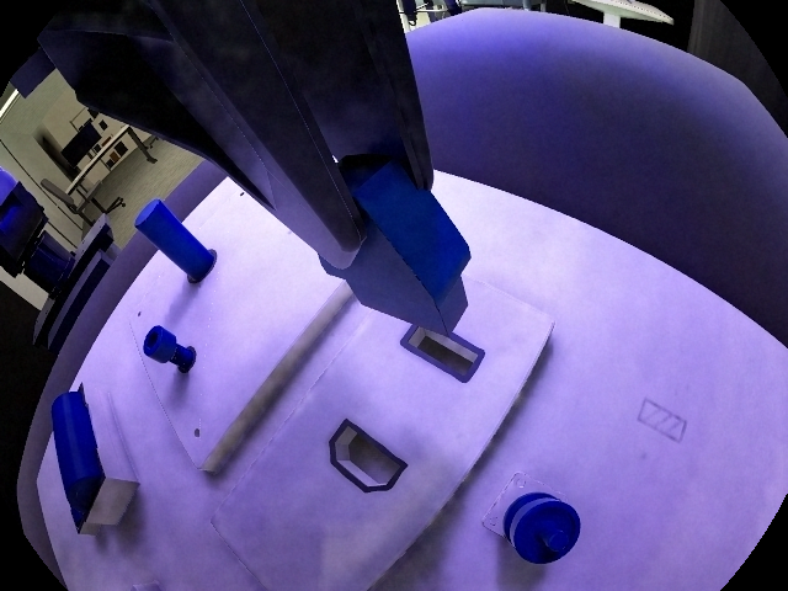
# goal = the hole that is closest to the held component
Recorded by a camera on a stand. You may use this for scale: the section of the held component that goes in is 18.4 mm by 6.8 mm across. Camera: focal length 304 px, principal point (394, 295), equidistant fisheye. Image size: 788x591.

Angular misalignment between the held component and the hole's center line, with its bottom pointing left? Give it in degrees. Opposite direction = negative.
-4
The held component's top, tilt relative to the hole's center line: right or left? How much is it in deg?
4° left
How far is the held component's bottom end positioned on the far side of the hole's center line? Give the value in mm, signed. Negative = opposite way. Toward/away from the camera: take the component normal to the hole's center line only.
-4.1
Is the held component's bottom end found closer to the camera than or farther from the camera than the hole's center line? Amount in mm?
4.1 mm closer
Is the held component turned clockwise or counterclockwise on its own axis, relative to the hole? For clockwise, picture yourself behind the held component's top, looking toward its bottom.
counterclockwise
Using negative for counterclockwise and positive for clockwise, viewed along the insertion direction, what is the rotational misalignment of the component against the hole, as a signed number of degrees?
-5°
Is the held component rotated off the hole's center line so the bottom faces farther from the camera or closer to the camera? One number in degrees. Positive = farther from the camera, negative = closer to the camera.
-12
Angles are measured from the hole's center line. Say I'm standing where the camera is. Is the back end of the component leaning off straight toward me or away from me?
Away
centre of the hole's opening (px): (442, 348)
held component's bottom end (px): (411, 304)
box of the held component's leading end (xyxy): [361, 278, 468, 337]
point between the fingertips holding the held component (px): (388, 226)
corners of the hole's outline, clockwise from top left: (421, 321), (479, 354), (464, 377), (406, 341)
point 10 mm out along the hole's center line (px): (438, 334)
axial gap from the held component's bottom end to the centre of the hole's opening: 34.8 mm
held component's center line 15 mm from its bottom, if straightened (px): (391, 249)
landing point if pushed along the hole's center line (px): (433, 365)
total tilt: 13°
